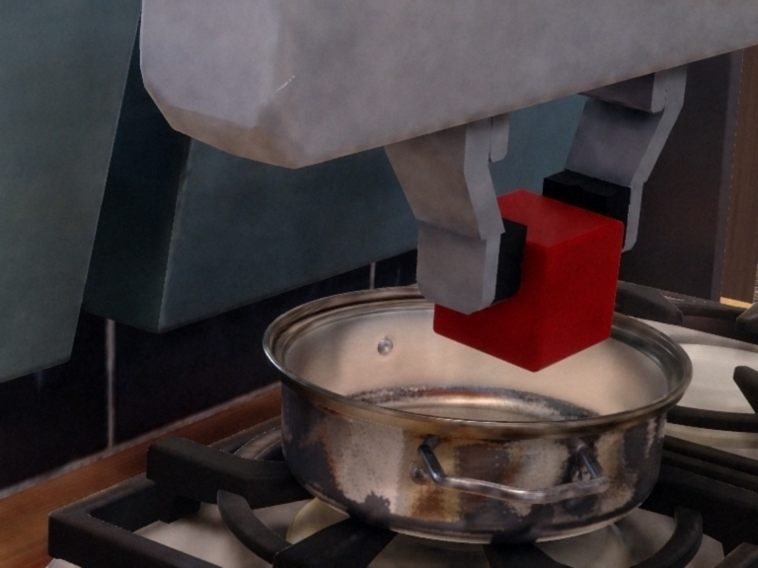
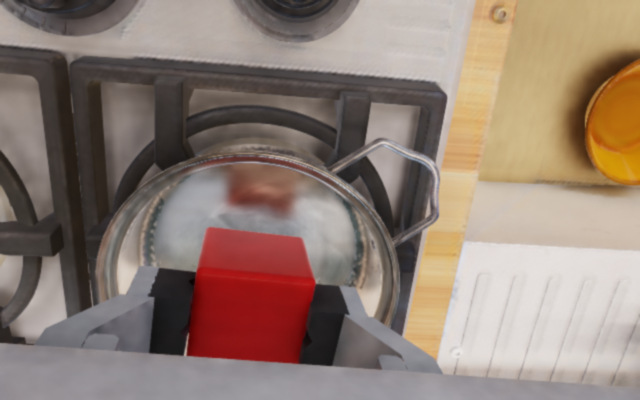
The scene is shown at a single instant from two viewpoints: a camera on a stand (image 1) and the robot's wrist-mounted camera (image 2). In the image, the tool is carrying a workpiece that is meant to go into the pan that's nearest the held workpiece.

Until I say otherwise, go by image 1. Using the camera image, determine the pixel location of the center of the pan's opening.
(476, 346)
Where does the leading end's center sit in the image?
(521, 336)
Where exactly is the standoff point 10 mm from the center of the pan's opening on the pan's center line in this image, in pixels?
(480, 305)
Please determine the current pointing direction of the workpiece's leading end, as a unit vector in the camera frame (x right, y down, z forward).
[-0.07, 0.93, 0.37]
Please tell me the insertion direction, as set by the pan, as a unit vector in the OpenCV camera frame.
[-0.06, 0.96, 0.28]
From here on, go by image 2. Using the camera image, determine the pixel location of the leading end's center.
(249, 274)
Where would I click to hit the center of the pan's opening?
(251, 295)
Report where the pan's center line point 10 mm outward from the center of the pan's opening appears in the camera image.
(249, 314)
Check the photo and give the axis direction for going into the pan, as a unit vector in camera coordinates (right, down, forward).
[-0.06, -0.38, 0.92]
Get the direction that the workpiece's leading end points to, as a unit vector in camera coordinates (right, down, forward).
[-0.14, -0.32, 0.94]
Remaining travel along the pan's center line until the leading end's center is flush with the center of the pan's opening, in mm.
4.7 mm
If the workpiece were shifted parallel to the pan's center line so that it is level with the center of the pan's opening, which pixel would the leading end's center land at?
(250, 266)
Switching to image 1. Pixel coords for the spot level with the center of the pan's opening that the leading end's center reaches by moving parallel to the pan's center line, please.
(519, 356)
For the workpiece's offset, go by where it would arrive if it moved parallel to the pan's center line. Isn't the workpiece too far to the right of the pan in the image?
Yes
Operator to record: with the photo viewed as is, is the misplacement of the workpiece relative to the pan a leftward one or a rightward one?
Rightward
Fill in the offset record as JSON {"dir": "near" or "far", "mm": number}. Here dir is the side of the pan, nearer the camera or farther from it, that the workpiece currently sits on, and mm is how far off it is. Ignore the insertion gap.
{"dir": "near", "mm": 4.8}
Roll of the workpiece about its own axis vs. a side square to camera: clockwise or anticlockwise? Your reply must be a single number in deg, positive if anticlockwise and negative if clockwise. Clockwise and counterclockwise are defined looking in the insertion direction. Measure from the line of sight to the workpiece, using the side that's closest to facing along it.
-34.4
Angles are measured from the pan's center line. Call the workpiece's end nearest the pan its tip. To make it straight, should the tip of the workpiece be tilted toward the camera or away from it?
The tip should be tilted 5.8° toward the camera.
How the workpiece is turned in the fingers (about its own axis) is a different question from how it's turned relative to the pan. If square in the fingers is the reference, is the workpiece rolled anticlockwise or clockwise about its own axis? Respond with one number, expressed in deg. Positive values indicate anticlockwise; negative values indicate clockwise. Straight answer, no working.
+0.4
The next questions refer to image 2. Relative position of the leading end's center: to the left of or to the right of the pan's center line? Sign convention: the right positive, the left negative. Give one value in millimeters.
-1.6
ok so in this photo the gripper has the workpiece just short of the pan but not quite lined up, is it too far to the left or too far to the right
too far to the left
